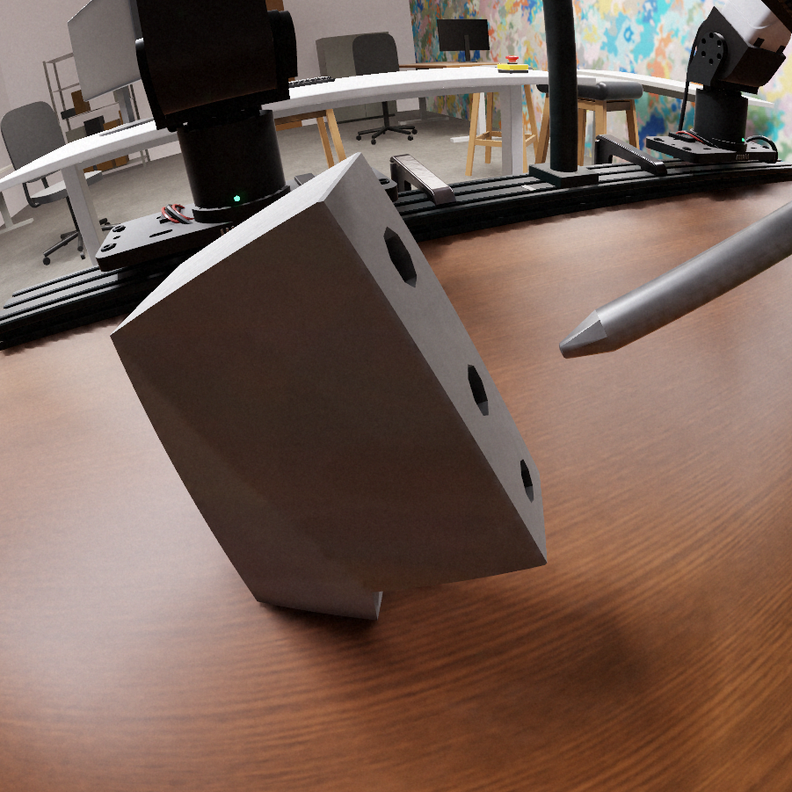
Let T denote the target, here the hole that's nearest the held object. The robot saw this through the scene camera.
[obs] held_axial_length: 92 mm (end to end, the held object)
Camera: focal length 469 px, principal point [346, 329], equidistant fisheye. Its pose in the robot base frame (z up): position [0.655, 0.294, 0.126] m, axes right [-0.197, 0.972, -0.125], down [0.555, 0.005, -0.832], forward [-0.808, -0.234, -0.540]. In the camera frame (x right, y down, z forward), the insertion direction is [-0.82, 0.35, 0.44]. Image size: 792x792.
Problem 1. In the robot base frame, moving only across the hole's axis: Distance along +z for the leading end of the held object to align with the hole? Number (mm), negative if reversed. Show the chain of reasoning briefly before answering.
Move toward the bottom of the picture ≈ 1.2 mm, along [0.62, 0.34, -0.71]
Move to the far side ≈ 4.1 mm, along [-0.78, 0.27, -0.56]
z: 1.2 × -0.71 + 4.1 × -0.56 = -3.1 mm
Answer: -3.1
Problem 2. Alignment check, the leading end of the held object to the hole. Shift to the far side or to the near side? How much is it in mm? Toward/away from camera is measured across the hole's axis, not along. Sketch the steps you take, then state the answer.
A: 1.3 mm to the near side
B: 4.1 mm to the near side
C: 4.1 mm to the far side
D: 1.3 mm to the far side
Leading end at [561, 351], hole at [478, 390]
Gap along the axis ≈ 15.5 mm
Pushed straight in, it lands at [470, 384]
Its miss has a component of 6.0 px to the near side
Scale that way ≈ 1.48 px/mm
Offset = 6.0 / 1.48 = 4.1 mm
Answer: C
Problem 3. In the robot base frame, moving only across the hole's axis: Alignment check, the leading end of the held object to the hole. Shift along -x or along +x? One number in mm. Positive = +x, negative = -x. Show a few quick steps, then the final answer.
Move toward the bottom of the picture ≈ 1.2 mm, along [0.62, 0.34, -0.71]
Move to the far side ≈ 4.1 mm, along [-0.78, 0.27, -0.56]
x: 1.2 × 0.62 + 4.1 × -0.78 = -2.5 mm
Answer: -2.5
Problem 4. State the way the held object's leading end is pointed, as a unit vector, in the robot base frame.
[0.00, -0.85, -0.52]
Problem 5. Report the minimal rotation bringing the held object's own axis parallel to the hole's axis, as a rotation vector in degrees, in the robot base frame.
[-6, 0, 0]
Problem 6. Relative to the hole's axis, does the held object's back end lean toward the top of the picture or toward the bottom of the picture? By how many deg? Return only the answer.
5 deg up
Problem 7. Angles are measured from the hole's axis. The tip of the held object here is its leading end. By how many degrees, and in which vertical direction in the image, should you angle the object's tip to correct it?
5° up
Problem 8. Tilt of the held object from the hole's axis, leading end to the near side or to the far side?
far side
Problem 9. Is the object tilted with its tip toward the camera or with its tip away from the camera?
It's tilted 4° with its tip away from the camera.
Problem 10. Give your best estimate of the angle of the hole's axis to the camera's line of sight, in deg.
76
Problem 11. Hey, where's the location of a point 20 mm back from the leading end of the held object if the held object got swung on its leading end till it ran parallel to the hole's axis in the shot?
[679, 304]
